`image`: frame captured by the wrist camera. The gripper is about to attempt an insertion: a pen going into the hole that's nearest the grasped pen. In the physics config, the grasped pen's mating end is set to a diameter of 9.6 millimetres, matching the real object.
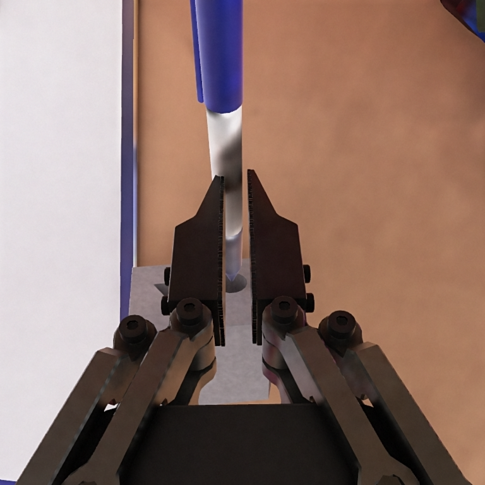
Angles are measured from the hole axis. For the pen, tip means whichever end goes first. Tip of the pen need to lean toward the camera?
Yes

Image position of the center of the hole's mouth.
(231, 282)

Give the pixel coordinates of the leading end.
(231, 280)

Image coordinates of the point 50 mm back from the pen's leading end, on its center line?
(229, 221)

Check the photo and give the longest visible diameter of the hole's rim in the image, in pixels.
32 px

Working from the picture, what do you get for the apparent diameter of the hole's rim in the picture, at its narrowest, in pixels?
20 px

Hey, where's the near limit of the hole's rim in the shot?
(231, 293)

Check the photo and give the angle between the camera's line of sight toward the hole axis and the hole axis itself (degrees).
51°

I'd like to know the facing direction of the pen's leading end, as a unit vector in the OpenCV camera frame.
[0.00, 0.49, 0.87]

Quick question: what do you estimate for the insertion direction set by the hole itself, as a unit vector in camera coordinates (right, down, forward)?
[0.01, 0.82, 0.57]

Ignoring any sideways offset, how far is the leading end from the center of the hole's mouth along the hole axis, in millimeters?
1.5 mm

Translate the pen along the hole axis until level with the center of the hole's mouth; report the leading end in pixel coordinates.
(231, 282)

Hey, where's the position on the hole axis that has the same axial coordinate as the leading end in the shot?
(231, 280)
